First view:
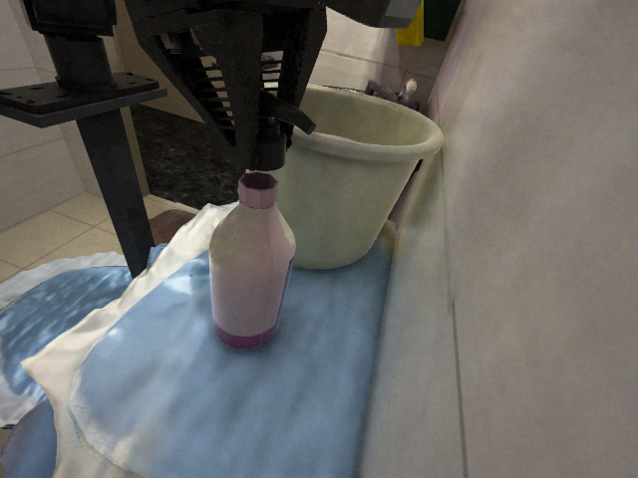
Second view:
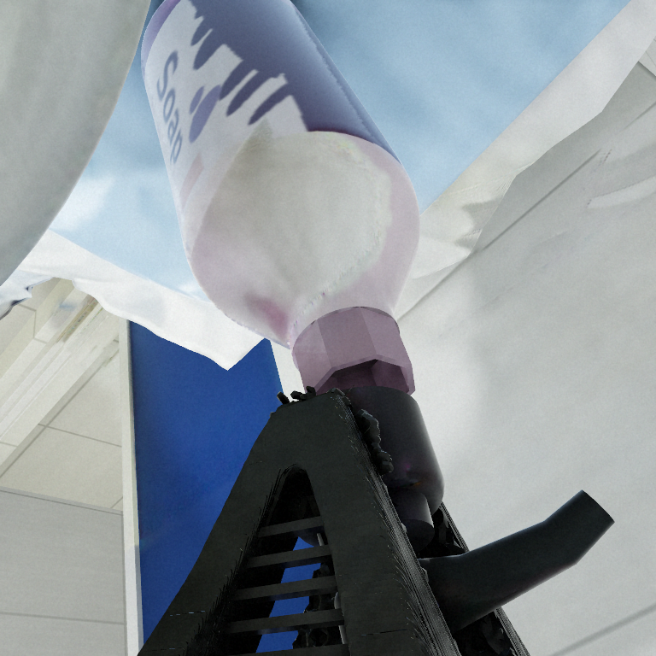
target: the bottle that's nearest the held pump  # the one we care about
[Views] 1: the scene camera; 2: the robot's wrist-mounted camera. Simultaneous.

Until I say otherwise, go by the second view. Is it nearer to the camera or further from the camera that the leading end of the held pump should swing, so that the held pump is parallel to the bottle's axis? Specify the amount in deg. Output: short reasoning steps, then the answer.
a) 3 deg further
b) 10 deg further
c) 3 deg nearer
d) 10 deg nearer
If it were straight, the held pump would be seen about 57° from end-on
It's seen about 60° from end-on
Its rear end leans 60 - 57 = 3° further from the camera, so its leading end points nearer to the camera
So: a
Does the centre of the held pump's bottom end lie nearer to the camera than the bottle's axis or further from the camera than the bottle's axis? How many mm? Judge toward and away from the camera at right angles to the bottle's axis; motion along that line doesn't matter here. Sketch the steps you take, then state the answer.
The second view: leading end at (347, 431), bottle at (362, 393)
The first view: leading end at (261, 160), bottle at (258, 180)
Let g be the gap along the axis, d the offset away from the second view's camera, and s the offset to the right in the second view
s ≈ -5.5 mm
In the second view it looks 6.5 mm out along the axis: 0.82 g + 0.58 d + 0.01 s = 6.5
In the first view it looks 1.2 mm across the axis (right is positive): -0.87 d + 0.5 s = 1.2
Solving: g = 11.2 mm, d = -4.5 mm
So: 4.5 mm nearer
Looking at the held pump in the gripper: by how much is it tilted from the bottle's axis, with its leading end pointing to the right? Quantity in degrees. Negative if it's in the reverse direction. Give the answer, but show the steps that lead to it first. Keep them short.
Leading end at (347, 431)
10 mm back along its center line: (359, 475)
If it were straight, that would be at (360, 474)
The difference has a component of 0.5 px to the left
At about 5.17 px/mm, that's 0.5 / 5.17 = 0.1 mm
Its rear end leans asin(0.1 / 10) = 1° that way, so its leading end points to the right
So: 1
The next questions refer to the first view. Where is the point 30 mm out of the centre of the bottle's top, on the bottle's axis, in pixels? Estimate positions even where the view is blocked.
(260, 135)
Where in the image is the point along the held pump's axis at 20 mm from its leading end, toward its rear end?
(261, 129)
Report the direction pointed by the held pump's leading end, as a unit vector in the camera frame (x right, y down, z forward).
[-0.13, 0.75, 0.65]
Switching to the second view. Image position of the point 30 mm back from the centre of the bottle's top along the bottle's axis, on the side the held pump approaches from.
(403, 516)
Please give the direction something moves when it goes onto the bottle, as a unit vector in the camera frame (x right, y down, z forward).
[-0.23, -0.71, 0.66]
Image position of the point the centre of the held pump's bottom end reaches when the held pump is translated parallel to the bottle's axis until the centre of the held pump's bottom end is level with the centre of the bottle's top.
(334, 389)
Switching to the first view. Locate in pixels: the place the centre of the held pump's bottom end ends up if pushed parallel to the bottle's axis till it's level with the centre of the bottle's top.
(260, 175)
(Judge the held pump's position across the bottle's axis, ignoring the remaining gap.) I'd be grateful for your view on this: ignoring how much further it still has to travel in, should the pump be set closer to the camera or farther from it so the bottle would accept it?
closer
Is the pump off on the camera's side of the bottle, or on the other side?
the other side
